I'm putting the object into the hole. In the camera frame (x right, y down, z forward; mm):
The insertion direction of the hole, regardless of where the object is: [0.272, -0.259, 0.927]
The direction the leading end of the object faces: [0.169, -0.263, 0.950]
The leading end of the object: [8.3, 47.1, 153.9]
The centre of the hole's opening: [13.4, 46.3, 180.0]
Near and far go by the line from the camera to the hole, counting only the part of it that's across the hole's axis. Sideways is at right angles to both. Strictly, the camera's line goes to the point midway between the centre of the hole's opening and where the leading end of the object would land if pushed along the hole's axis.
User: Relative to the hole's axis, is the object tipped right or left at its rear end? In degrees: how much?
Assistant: 6° right
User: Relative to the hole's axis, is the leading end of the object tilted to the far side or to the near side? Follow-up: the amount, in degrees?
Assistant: 2° to the far side
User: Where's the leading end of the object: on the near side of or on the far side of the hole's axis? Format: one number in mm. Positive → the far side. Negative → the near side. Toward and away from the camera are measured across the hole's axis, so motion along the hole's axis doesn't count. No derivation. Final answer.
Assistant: -6.6
